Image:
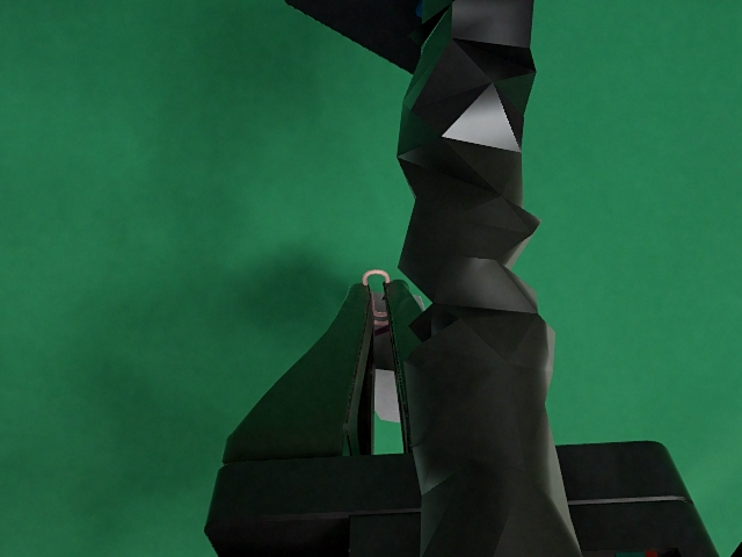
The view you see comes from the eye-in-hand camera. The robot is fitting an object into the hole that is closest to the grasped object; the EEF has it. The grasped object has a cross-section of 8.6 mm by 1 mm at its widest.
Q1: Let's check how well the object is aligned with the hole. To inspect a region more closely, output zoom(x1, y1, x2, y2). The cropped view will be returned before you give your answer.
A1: zoom(330, 270, 450, 390)
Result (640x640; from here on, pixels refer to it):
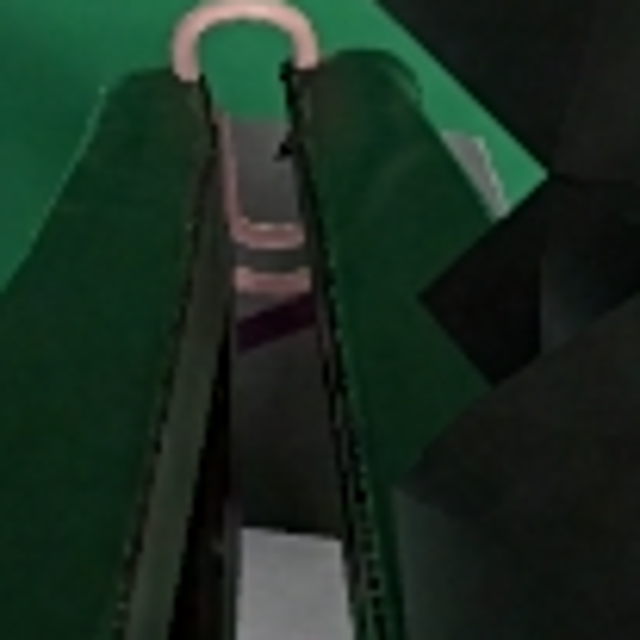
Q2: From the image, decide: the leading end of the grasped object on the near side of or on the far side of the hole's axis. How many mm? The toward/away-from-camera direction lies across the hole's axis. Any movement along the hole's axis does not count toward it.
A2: 1.5 mm to the far side
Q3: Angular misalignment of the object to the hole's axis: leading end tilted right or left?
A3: left
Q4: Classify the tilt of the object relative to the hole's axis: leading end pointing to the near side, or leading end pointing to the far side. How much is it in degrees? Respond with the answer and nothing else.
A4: 7.8° to the far side
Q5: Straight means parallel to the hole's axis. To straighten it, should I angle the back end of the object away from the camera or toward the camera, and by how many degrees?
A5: Away from the camera, 7.8 degrees
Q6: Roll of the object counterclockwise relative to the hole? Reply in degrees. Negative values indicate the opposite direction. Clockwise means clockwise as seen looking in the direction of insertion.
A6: -13.6
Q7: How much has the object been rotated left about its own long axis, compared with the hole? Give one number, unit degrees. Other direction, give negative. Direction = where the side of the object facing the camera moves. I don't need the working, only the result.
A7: 13.6
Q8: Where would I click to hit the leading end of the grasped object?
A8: [281, 290]
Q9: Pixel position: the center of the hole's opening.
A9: [290, 317]
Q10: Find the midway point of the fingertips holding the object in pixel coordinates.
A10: [268, 138]
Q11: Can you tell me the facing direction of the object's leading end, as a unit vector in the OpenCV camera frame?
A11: [0.07, 0.58, 0.81]
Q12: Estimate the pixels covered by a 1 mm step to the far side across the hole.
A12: 14.1
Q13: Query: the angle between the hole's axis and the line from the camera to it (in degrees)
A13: 36.5
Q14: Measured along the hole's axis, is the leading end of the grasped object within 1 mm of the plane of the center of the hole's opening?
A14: yes
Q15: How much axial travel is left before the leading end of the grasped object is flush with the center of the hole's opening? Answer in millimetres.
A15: 0.6 mm
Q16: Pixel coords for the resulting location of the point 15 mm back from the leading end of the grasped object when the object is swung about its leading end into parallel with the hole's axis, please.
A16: [209, 137]
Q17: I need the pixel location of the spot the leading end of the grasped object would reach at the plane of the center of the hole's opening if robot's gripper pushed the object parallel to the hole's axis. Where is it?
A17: [284, 296]
